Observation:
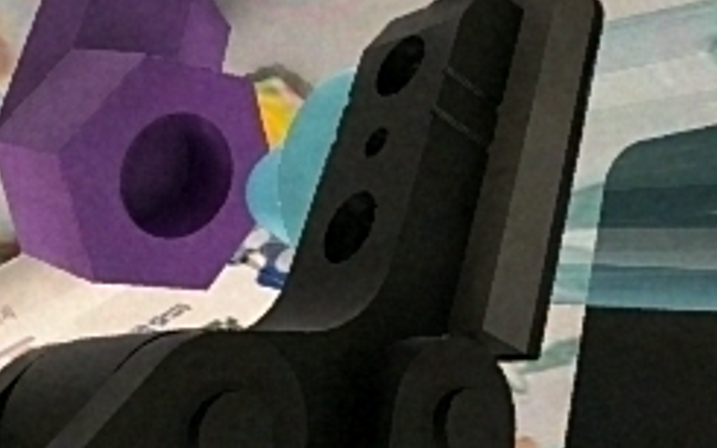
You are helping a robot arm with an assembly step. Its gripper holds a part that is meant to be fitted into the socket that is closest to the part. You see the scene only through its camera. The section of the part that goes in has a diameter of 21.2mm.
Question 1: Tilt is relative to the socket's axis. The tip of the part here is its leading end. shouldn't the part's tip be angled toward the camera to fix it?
yes
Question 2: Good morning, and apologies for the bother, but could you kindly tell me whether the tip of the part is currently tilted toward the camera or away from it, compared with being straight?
Away
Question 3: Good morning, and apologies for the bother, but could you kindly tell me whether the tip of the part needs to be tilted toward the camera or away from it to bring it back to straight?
Toward
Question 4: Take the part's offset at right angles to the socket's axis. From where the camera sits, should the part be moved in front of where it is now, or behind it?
behind
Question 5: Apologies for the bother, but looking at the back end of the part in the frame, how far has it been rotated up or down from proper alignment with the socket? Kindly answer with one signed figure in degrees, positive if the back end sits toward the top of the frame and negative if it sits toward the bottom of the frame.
+9°
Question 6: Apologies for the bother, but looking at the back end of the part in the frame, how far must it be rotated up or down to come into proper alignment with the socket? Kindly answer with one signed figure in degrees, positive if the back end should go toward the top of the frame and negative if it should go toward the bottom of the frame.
-9°
